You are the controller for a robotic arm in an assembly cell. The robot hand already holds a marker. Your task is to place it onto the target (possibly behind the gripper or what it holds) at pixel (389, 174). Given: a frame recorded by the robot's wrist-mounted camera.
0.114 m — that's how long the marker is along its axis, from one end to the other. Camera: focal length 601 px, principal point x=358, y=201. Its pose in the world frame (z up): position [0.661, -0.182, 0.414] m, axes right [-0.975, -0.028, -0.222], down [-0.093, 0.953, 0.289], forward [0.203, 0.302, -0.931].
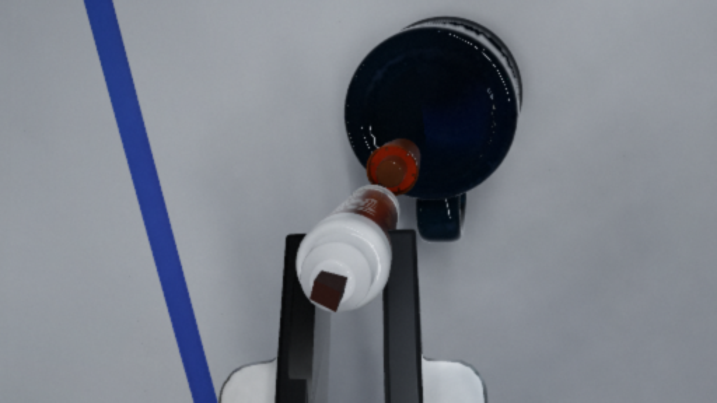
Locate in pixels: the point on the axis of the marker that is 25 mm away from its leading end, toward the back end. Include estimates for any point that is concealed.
x=367, y=220
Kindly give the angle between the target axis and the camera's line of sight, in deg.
18
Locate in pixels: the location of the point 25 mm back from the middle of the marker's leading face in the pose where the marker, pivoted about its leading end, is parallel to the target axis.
x=355, y=237
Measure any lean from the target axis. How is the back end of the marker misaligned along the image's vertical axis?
Tilted up
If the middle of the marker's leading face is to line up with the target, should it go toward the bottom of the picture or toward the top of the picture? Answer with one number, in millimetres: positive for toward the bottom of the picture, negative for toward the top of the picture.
-8.9
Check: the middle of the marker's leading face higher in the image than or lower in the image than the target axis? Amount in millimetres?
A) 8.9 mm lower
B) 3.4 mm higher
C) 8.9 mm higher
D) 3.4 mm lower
A
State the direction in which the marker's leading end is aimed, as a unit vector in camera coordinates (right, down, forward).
[0.09, -0.09, 0.99]
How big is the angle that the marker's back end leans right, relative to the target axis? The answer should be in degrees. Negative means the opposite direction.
+8
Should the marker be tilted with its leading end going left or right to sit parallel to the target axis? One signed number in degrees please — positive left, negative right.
-8
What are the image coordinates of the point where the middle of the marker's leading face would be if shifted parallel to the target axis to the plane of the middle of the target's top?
x=381, y=198
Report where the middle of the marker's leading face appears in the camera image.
x=372, y=211
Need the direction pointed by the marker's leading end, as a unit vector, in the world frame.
[0.13, 0.21, -0.97]
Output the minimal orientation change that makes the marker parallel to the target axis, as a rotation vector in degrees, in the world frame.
[-12, 7, 0]
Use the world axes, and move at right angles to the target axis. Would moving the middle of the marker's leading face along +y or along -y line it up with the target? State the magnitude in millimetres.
9.0 mm -y
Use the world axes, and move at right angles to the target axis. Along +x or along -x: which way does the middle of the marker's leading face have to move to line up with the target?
-x
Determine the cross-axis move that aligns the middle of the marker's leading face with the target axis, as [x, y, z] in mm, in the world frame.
[-2.4, -9.0, 0.0]
